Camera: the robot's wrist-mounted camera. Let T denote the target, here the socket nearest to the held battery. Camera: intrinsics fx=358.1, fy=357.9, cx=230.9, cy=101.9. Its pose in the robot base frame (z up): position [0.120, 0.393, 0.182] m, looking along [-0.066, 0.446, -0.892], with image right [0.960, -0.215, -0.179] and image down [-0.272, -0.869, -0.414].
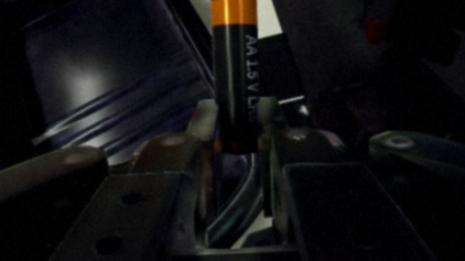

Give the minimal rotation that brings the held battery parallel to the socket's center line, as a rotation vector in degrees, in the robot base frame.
[3, -9, 13]
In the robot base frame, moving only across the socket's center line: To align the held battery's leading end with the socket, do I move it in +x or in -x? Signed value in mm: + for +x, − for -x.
2.3
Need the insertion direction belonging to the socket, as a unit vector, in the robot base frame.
[0.02, -0.82, -0.57]
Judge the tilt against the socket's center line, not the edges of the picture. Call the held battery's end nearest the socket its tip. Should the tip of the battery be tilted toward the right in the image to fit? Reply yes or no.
yes
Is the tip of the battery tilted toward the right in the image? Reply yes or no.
no
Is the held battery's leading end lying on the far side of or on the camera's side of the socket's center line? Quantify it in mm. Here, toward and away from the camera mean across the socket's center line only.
far side, 2.2 mm
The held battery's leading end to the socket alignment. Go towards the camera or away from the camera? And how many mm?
towards, 2.2 mm
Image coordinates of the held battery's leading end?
(239, 154)
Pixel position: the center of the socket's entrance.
(275, 245)
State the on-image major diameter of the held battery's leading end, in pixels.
42 px
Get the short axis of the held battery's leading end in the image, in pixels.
10 px
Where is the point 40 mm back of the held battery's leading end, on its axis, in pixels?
(236, 28)
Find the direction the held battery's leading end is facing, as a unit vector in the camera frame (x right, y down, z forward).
[0.02, 1.00, 0.09]
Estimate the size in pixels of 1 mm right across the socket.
3.0
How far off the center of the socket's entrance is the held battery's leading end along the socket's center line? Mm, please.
32.6 mm
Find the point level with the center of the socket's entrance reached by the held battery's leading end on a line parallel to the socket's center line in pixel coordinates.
(268, 244)
